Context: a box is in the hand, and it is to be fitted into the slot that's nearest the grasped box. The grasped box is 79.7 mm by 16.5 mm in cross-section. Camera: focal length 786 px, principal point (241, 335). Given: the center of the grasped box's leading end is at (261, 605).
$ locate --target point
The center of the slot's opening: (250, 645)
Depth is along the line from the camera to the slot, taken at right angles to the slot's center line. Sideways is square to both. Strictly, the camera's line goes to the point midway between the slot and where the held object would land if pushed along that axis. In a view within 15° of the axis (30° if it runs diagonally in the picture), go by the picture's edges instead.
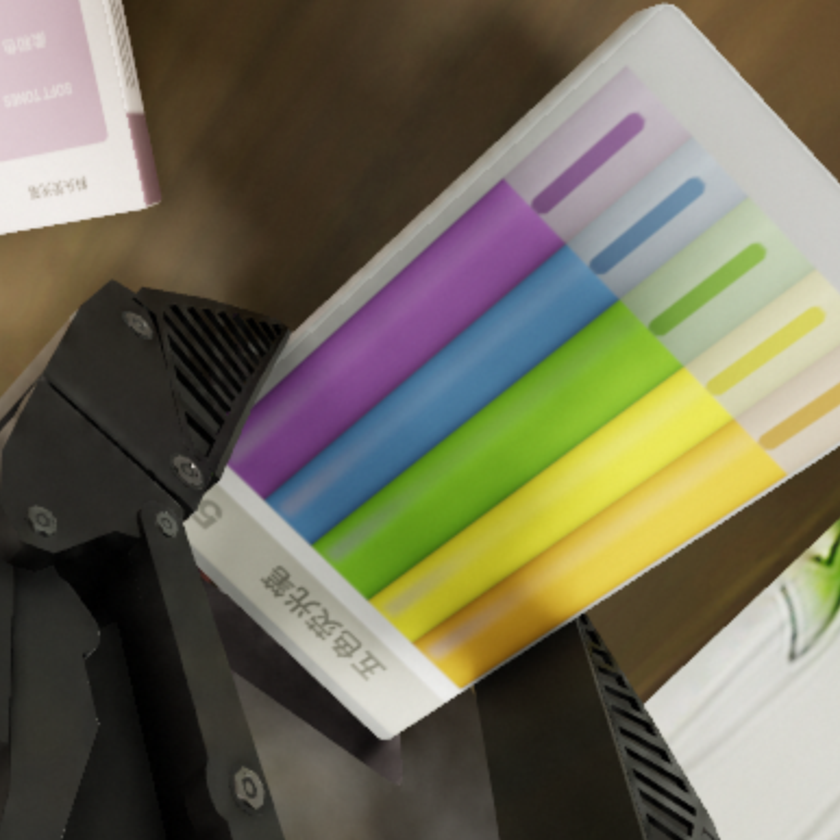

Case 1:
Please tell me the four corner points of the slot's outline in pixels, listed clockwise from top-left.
(113, 514), (399, 717), (403, 791), (81, 563)
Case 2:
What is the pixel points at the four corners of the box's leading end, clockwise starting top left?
(146, 470), (383, 696), (382, 747), (124, 503)
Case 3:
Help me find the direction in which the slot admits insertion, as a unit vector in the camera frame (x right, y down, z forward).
[-0.57, 0.77, 0.29]
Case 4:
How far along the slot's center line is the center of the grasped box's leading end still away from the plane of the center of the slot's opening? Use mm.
9 mm
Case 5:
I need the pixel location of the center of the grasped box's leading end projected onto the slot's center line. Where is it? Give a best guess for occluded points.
(274, 618)
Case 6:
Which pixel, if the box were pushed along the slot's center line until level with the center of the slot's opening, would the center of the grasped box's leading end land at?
(237, 632)
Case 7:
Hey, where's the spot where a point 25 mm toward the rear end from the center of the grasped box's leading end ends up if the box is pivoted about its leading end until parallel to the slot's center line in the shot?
(327, 528)
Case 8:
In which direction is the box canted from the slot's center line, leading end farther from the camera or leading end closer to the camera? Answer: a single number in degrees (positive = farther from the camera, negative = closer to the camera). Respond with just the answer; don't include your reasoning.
0
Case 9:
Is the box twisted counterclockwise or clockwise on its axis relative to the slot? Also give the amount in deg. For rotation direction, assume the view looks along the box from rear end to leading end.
0°
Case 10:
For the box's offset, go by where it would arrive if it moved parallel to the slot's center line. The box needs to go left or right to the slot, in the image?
Right
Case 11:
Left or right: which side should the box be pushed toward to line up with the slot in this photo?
right
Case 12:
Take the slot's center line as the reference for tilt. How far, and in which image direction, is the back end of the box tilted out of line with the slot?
10° to the right
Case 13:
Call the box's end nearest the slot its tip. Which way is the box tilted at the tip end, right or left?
Left
